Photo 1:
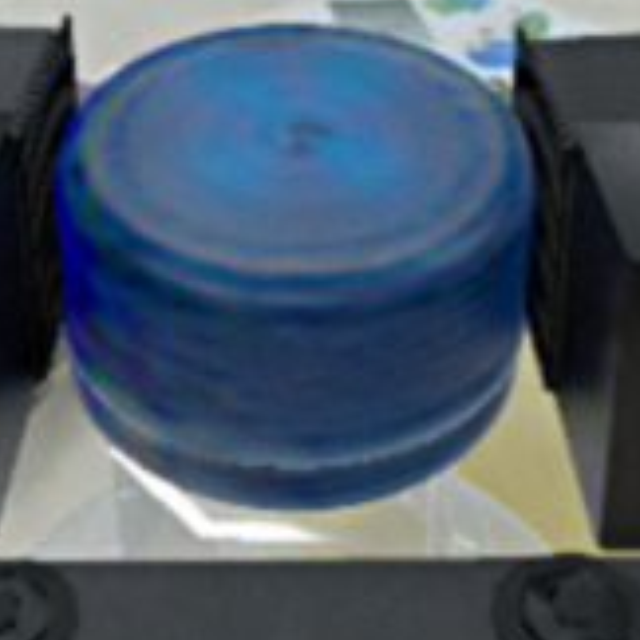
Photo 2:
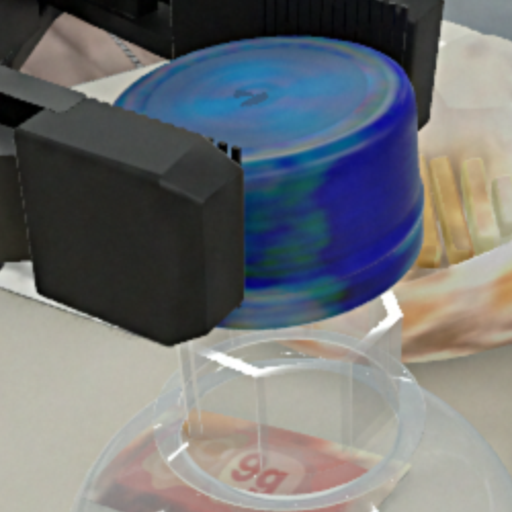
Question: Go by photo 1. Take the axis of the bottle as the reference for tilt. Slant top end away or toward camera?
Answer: away
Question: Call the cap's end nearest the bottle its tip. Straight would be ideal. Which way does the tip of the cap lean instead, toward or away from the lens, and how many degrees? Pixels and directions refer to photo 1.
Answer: Away from the lens, 4°
